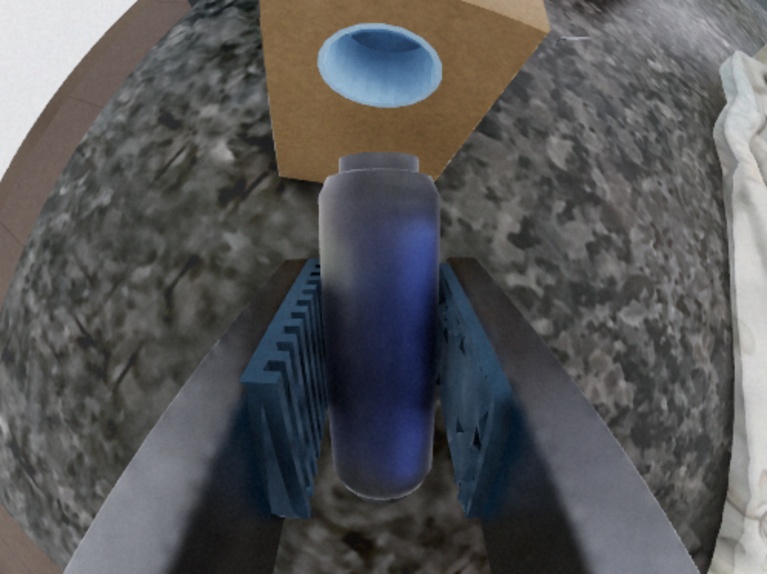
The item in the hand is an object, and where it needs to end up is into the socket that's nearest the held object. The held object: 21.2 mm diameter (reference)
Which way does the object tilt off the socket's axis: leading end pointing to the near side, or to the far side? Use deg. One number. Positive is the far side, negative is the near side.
-21
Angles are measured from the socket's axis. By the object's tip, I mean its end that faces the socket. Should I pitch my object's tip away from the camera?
Yes.
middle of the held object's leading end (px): [378, 158]
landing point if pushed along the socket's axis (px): [392, 72]
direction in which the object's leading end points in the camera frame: [-0.01, -0.98, -0.21]
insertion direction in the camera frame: [0.12, -0.98, 0.16]
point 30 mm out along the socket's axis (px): [356, 198]
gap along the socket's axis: 21.6 mm
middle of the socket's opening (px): [379, 69]
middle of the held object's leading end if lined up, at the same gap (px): [363, 155]
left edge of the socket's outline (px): [323, 63]
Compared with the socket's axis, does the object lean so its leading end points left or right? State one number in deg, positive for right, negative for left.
-9
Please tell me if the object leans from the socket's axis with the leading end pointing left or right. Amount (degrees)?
left, 9°
